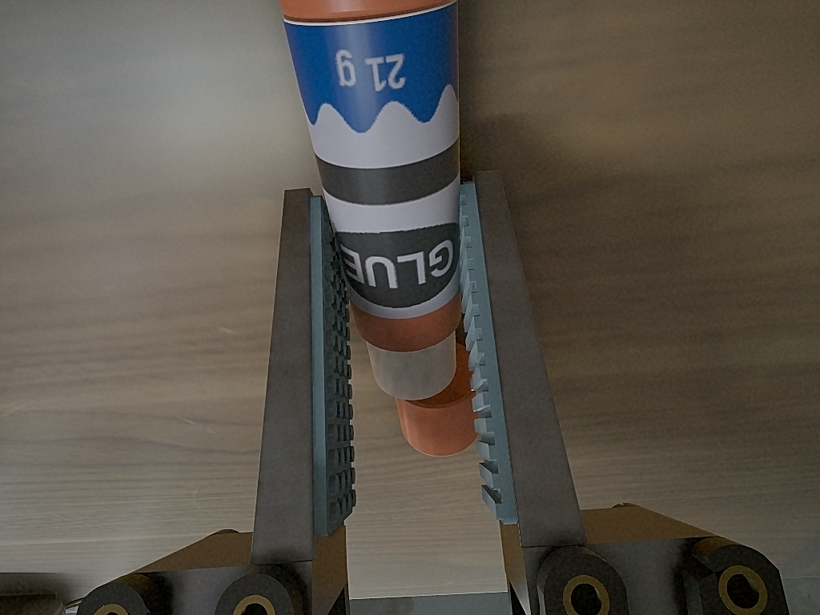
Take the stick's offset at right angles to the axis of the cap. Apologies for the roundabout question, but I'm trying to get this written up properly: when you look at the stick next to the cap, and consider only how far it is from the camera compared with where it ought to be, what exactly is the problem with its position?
It's too close to the camera

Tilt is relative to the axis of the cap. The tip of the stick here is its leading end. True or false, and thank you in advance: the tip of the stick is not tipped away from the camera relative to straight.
False

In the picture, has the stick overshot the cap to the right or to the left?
It has overshot to the left.
